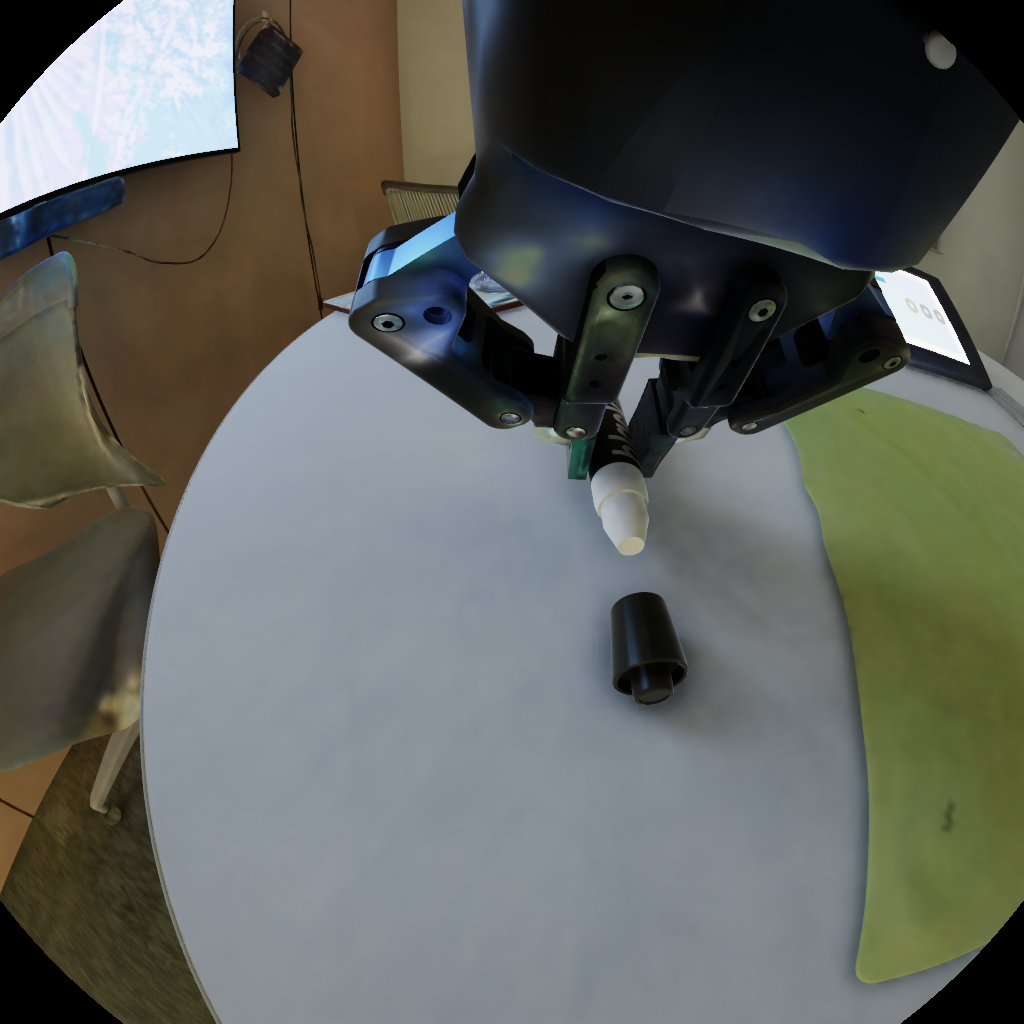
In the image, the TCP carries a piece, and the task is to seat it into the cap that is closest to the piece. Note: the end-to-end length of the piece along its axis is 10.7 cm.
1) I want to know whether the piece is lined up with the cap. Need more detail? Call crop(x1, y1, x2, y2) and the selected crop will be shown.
crop(520, 420, 780, 680)
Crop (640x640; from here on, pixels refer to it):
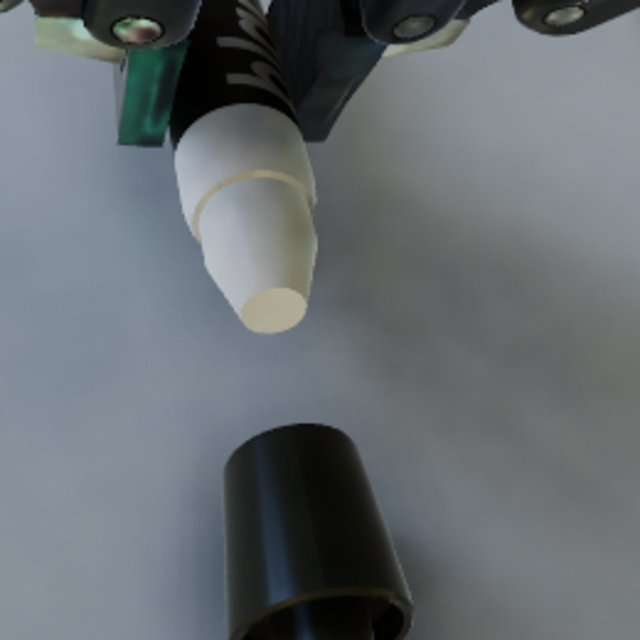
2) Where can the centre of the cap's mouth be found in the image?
(290, 465)
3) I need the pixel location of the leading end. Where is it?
(273, 311)
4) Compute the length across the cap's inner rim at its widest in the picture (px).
126
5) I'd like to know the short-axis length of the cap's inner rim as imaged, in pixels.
71
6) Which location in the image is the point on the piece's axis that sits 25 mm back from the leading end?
(243, 173)
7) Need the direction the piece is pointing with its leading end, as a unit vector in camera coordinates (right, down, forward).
[-0.03, 0.69, -0.73]
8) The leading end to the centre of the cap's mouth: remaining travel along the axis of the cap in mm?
15.9 mm
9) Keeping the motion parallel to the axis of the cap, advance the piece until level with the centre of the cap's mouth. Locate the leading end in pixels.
(297, 415)
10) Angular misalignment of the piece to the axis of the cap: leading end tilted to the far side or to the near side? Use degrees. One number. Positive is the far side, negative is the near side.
2
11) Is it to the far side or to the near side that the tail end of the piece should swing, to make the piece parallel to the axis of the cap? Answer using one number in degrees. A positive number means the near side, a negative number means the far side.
-2
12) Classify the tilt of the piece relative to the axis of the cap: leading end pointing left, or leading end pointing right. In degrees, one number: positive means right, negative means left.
-1
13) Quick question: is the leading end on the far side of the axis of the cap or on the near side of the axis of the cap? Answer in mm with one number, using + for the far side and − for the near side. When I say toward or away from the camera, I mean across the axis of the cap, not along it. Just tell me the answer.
-9.1
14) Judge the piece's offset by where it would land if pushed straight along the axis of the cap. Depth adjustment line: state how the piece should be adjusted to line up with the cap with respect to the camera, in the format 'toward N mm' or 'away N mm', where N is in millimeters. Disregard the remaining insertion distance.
away 9.1 mm
